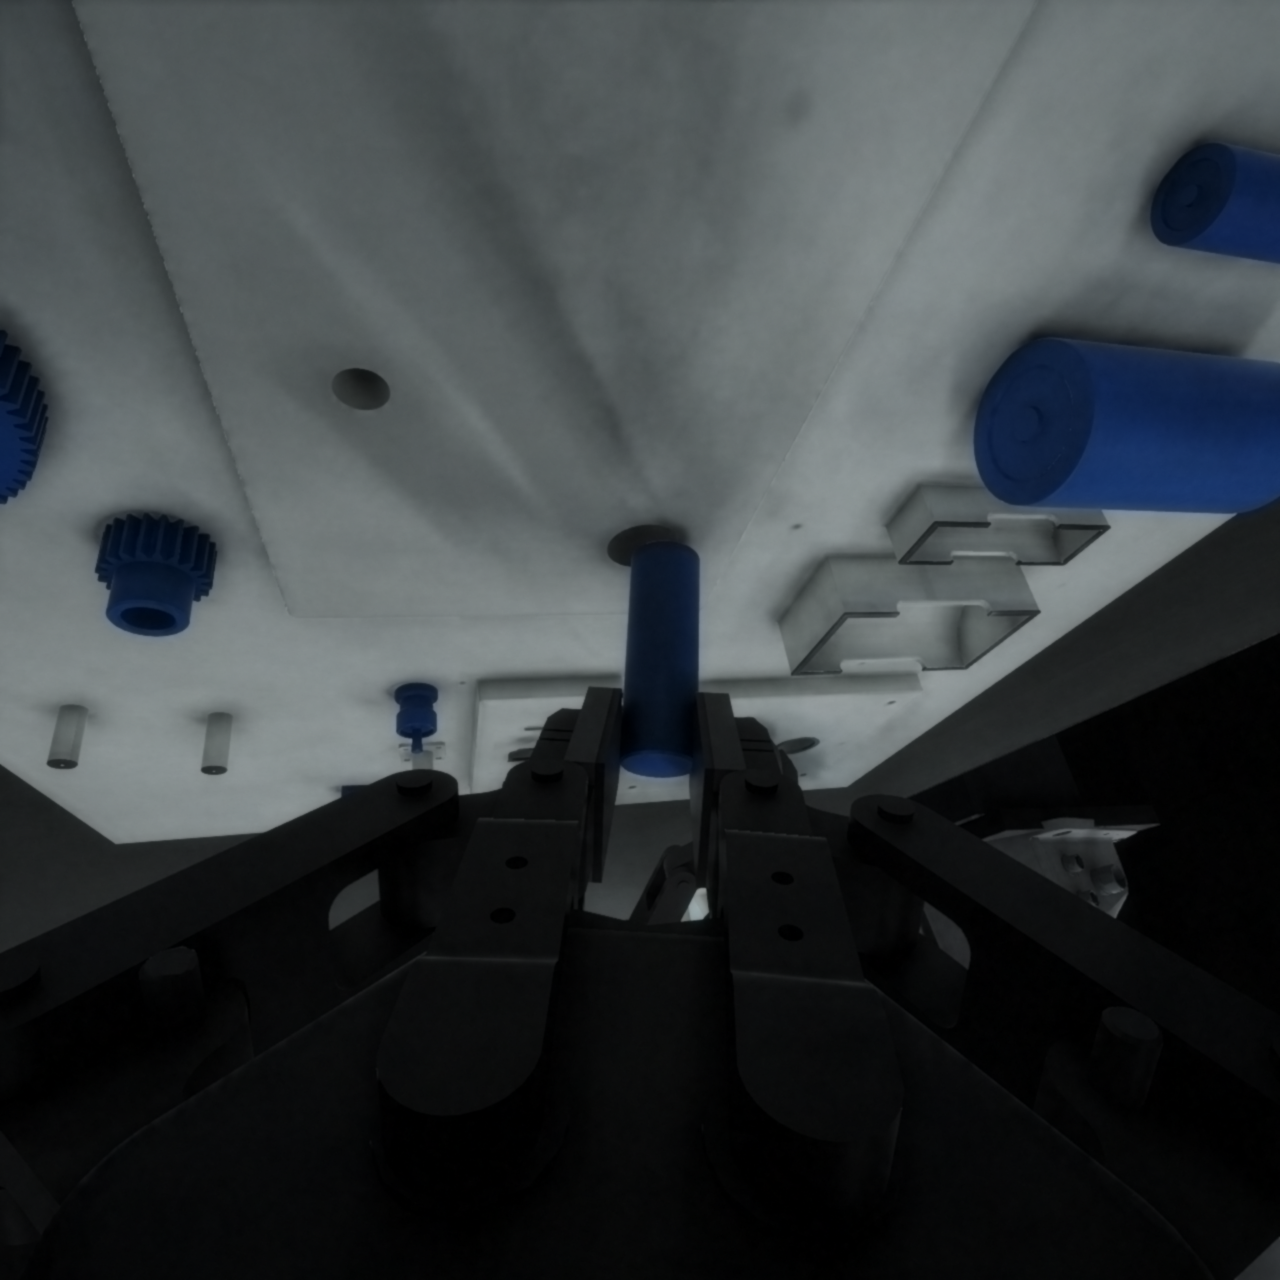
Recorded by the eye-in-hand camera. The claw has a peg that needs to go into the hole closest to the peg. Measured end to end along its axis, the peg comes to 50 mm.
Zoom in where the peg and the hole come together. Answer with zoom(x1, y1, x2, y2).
zoom(490, 500, 850, 860)
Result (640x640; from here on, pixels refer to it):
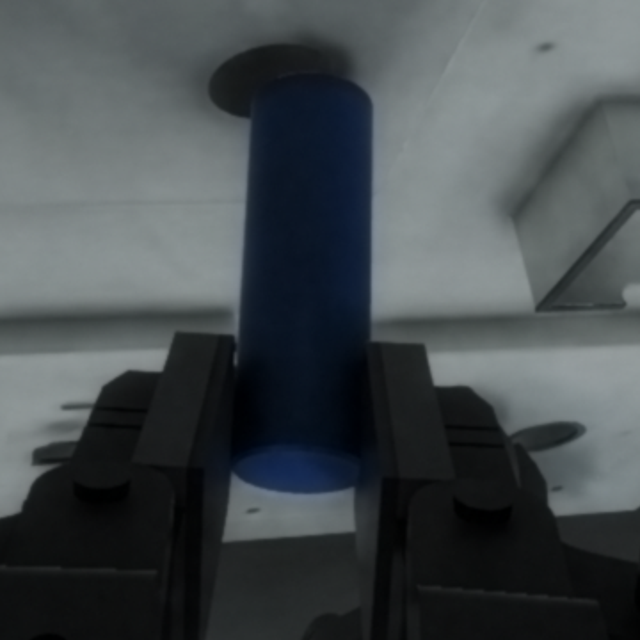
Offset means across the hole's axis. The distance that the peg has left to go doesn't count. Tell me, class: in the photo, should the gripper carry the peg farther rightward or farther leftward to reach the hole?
It should carry it farther leftward.
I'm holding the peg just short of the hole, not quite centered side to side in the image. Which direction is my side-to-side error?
Rightward.
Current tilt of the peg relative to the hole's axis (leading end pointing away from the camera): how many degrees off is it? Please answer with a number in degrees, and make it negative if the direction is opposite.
1.4
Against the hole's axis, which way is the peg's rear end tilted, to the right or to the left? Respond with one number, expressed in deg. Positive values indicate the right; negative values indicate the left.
-10.9
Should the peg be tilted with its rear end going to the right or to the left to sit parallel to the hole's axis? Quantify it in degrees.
right, 10.9°
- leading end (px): [312, 104]
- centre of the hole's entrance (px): [272, 83]
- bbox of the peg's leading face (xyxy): [251, 69, 373, 137]
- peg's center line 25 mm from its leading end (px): [305, 275]
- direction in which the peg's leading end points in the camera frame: [0.05, -0.88, 0.46]
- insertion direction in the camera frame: [-0.14, -0.88, 0.46]
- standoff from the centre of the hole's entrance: 4 mm
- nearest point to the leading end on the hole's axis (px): [276, 109]
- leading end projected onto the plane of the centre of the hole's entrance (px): [307, 78]
